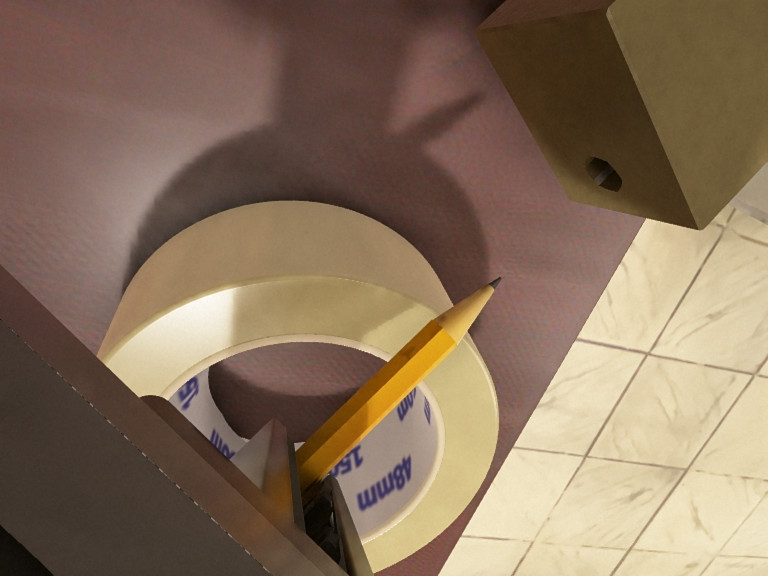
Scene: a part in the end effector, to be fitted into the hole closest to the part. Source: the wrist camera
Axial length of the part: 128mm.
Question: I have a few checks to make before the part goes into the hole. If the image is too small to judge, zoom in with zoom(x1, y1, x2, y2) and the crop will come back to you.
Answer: zoom(330, 120, 660, 450)
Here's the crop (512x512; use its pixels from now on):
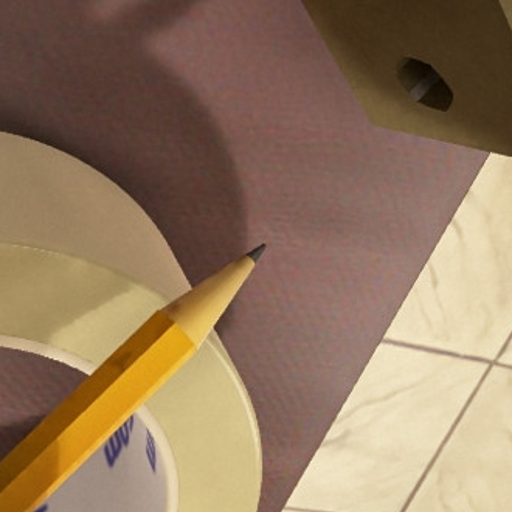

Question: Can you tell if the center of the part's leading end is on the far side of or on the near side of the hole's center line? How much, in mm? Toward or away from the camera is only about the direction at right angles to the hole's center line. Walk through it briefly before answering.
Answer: Leading end at x=265, y=244, hole at x=423, y=84
Gap along the axis ≈ 34.8 mm
Pushed straight in, it lands at x=433, y=73
Its miss has a component of 14.5 px to the near side
Scale that way ≈ 3.56 px/mm
Offset = 14.5 / 3.56 = 4.1 mm
So: near side, 4.1 mm

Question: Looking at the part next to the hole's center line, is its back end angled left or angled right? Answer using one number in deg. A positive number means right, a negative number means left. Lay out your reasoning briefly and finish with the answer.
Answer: Leading end at x=265, y=244
30 mm back along its center line: x=108, y=397
If it were straight, that would be at x=112, y=400
The difference has a component of 4.9 px left
At about 7.51 px/mm, that's 4.9 / 7.51 = 0.7 mm
Its back end leans asin(0.7 / 30) = 1° that way, so its leading end points right
So: -1

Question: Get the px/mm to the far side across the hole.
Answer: 3.5

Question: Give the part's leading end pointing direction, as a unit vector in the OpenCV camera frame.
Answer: [0.72, -0.68, 0.11]

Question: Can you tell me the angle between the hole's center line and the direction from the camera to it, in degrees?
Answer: 62°

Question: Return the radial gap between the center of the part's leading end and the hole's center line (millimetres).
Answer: 4.1 mm
